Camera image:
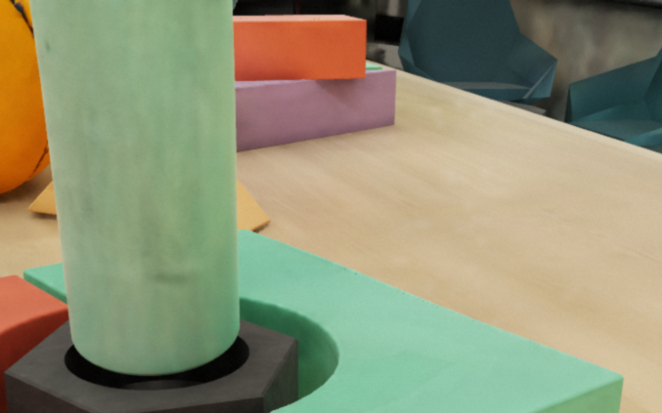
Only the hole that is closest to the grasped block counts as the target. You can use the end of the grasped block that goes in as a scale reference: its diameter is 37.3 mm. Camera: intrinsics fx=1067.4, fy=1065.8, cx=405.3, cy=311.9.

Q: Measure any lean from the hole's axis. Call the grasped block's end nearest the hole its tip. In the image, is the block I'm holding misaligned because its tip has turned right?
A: Yes
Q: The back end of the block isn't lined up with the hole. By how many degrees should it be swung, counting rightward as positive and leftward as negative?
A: +2°
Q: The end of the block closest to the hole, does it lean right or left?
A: It leans right.
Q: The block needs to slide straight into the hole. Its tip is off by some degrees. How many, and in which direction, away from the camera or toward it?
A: 12 degrees, away from the camera.
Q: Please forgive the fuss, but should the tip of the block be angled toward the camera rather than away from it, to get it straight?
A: Yes
